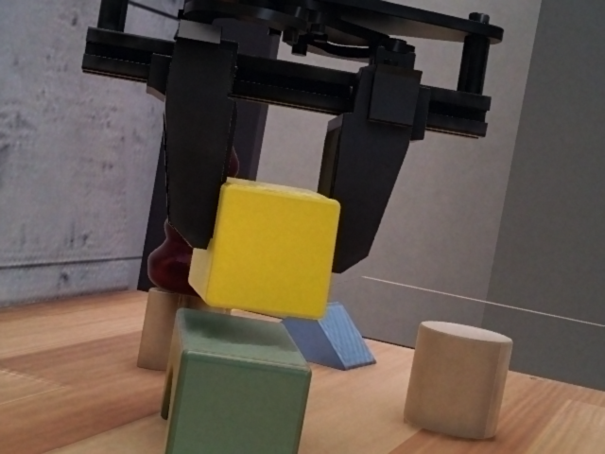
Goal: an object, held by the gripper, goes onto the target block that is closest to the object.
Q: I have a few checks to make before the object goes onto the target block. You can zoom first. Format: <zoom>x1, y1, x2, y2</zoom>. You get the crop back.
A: <zoom>100, 100, 430, 430</zoom>
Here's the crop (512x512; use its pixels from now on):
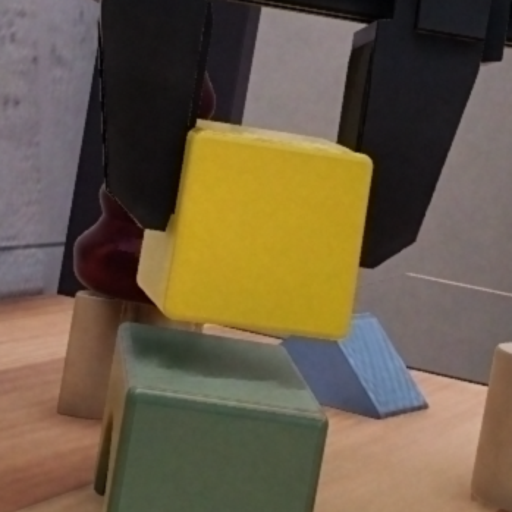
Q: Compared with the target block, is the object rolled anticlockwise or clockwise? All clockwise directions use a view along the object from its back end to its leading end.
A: anticlockwise
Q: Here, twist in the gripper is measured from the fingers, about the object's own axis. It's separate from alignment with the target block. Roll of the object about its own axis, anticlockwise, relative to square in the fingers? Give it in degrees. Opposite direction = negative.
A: 6.9
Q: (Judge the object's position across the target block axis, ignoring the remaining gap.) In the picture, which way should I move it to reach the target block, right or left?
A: left
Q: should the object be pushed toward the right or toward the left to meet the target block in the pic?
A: toward the left
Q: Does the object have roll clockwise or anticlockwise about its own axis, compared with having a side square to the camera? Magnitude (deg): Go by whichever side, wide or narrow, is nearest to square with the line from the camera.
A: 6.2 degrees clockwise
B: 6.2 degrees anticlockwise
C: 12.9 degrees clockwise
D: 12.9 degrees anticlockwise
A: D
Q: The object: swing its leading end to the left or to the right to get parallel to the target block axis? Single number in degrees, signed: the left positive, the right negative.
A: 0.3
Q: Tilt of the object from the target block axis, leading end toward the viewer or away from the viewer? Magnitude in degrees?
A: 0.6 degrees away
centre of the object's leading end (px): [237, 314]
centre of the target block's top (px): [215, 362]
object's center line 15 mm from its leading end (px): [253, 221]
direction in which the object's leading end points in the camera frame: [-0.17, 0.98, 0.08]
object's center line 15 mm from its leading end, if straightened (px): [253, 221]
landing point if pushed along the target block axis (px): [229, 364]
